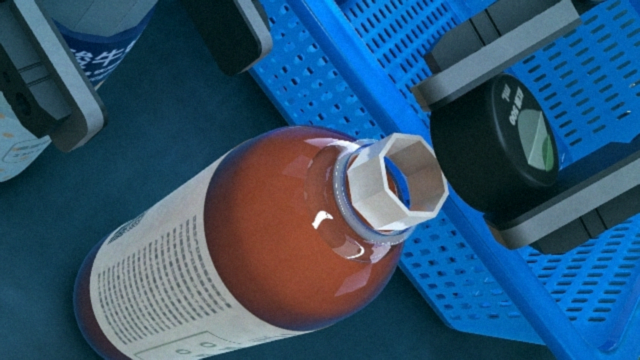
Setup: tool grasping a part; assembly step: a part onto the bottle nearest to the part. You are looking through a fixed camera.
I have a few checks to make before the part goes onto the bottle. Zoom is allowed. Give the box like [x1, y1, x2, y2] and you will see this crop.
[320, 0, 620, 300]
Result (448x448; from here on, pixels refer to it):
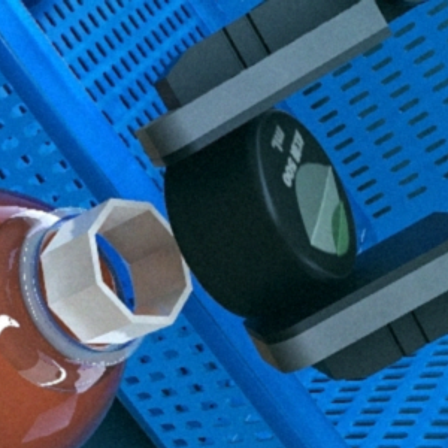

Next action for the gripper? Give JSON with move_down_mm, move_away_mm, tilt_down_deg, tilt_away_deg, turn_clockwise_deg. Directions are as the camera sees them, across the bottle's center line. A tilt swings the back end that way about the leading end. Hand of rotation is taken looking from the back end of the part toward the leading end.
{"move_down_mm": -0.8, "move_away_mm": 4.0, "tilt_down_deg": 0, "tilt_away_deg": -12, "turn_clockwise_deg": 0}
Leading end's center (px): (219, 231)
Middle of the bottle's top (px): (141, 261)
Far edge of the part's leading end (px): (256, 214)
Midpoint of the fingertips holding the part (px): (244, 226)
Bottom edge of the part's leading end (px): (258, 316)
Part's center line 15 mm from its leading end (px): (298, 195)
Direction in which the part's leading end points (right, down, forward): [-0.71, 0.35, 0.61]

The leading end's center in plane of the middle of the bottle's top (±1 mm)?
No
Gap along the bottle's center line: 22.6 mm
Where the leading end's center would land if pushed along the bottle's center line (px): (129, 272)
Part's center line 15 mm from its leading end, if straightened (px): (288, 200)
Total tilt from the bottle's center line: 12°
